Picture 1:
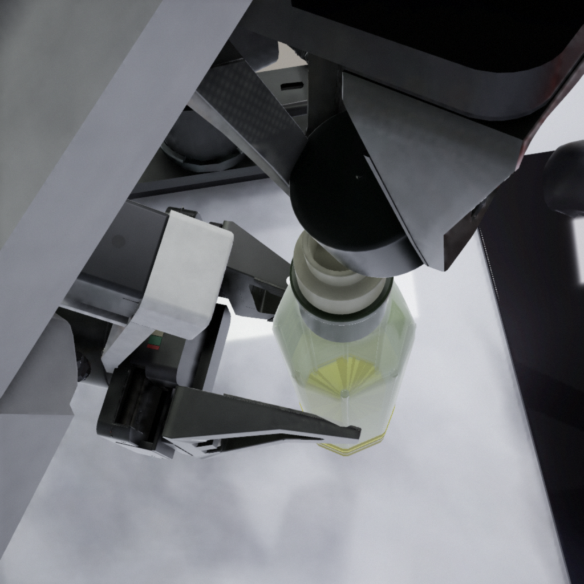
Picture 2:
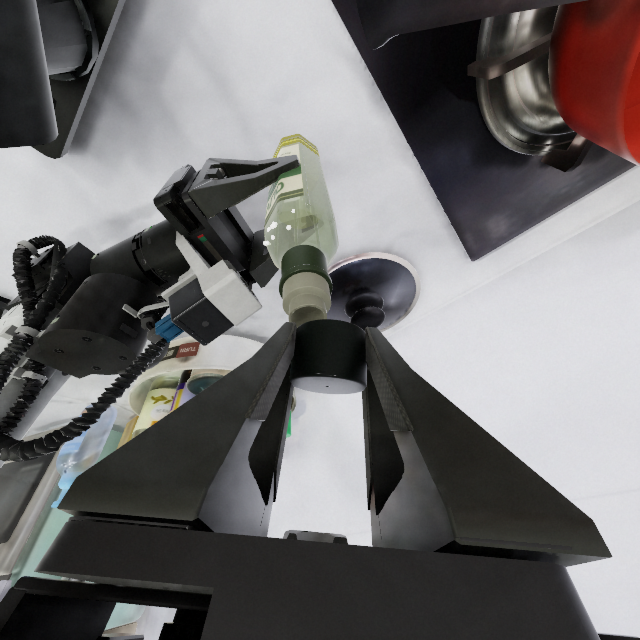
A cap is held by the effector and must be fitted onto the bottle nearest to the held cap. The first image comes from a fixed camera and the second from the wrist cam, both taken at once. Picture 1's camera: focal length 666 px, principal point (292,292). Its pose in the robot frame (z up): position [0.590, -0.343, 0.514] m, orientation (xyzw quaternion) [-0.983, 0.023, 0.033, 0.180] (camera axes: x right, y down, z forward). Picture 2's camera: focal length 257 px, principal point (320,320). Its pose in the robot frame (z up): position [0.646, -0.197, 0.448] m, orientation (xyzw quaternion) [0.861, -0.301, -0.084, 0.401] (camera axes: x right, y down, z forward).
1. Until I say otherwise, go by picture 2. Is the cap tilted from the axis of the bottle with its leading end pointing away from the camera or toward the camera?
toward
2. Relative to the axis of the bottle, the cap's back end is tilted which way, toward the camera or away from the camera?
away
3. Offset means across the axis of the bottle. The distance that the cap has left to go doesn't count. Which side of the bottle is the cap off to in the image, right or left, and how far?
Right, 9.2 mm
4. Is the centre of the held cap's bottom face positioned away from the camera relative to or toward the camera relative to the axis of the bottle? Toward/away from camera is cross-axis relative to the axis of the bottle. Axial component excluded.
toward
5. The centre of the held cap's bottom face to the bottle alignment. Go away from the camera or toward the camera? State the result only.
away
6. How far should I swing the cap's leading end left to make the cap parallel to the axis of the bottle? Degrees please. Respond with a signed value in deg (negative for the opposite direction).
11.0
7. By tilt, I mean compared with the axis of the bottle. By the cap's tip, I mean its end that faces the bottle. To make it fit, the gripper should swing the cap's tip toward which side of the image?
Left
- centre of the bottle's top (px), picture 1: (340,240)
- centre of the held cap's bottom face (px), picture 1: (385,212)
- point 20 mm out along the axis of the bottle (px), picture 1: (339,202)
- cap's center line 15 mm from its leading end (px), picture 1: (369,188)
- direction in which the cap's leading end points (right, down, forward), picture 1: [0.35, 0.22, 0.91]
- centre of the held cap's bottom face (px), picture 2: (330,335)
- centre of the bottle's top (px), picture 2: (308,318)
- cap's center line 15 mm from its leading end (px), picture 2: (328,369)
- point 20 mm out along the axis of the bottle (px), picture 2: (311,352)
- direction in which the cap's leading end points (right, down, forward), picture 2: [0.08, -0.89, 0.46]
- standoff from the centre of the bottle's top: 15.4 mm
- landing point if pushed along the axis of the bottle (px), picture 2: (326,309)
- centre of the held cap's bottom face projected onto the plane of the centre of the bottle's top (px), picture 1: (382,241)
